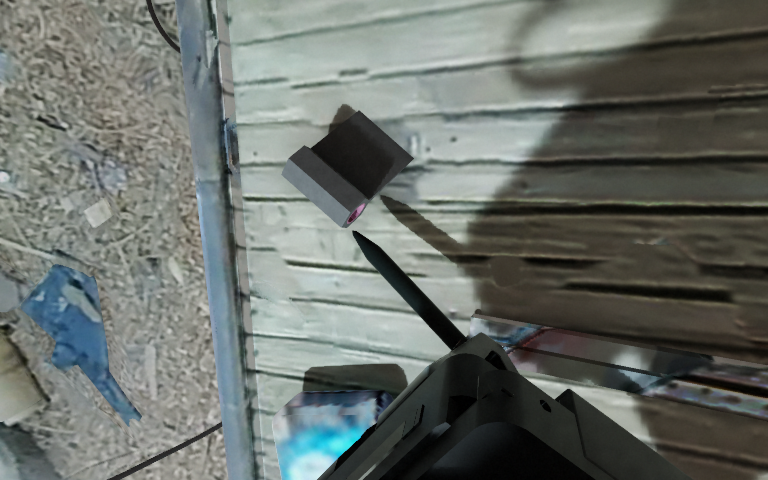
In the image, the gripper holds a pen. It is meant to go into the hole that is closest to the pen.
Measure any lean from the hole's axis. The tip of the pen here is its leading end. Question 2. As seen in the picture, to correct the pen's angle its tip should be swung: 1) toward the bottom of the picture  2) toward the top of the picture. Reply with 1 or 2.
1
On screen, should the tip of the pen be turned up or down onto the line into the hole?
down
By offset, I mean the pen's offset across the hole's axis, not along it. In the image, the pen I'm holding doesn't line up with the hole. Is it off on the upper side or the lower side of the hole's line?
lower
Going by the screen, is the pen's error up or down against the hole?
The error is down on the screen.
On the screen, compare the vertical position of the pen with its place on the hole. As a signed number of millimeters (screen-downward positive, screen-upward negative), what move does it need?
-6 mm
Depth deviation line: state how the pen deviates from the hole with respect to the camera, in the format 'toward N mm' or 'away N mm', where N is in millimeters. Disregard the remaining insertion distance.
away 9 mm
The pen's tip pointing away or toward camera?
away
